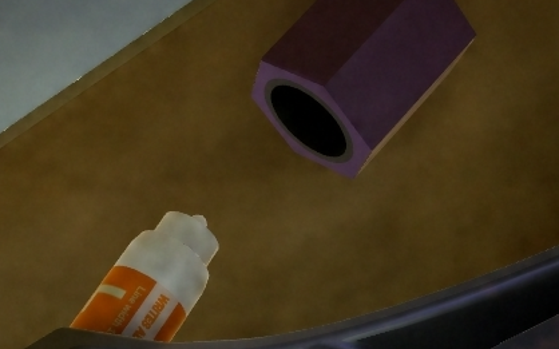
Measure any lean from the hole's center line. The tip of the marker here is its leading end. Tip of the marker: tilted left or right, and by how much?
Left by 7°
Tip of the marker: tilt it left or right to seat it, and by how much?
Right by 7°
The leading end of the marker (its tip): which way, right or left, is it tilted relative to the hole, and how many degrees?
Left, 7°
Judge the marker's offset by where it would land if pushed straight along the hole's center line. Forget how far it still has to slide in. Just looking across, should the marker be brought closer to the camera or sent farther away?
farther away
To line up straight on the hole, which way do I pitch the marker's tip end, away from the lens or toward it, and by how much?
Toward the lens, 9°
